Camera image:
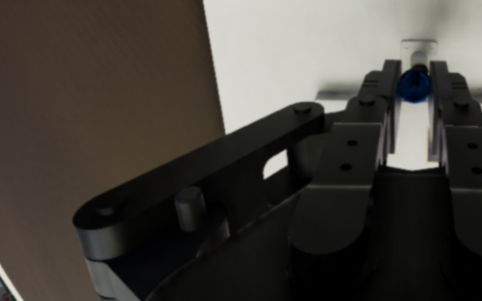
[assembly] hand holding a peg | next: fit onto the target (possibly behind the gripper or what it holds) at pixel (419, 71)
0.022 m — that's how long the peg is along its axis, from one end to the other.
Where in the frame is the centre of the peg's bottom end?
(415, 83)

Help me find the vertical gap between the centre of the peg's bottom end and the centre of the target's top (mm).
3.3

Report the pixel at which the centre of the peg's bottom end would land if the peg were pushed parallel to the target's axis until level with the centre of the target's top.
(415, 80)

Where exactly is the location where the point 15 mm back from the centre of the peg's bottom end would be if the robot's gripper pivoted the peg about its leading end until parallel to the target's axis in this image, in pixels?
(414, 100)

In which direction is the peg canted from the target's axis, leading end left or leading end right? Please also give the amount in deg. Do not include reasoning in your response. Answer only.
0 degrees

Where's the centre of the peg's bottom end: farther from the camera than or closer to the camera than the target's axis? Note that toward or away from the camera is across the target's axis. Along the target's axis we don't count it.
Farther

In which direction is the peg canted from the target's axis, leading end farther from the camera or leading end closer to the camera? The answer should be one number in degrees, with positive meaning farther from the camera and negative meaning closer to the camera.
+21

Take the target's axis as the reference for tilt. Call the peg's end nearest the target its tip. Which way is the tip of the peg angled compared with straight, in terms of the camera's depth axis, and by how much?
Away from the camera, 21°

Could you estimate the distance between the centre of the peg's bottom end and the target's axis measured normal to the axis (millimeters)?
4.7
